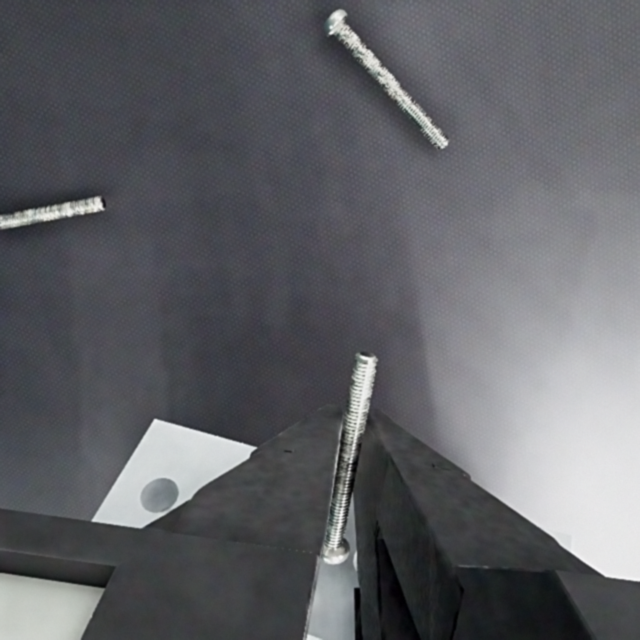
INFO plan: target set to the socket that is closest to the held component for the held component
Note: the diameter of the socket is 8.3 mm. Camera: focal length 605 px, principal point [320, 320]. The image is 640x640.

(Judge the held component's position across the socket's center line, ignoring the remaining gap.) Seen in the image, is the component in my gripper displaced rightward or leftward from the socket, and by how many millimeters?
Leftward, 9 mm
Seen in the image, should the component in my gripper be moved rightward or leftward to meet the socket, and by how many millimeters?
Rightward, 9 mm
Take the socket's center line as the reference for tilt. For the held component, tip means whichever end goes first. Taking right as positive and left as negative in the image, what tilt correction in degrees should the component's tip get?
6°
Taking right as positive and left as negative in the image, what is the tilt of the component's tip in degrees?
-6°
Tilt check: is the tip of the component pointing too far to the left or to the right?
left
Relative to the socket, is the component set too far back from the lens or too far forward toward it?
Too far forward toward the lens, 2 mm.
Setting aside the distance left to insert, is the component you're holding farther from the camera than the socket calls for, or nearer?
Nearer
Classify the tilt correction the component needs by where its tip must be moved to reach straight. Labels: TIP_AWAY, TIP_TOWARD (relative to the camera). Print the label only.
TIP_AWAY
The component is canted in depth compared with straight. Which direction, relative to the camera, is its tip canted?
Toward the camera
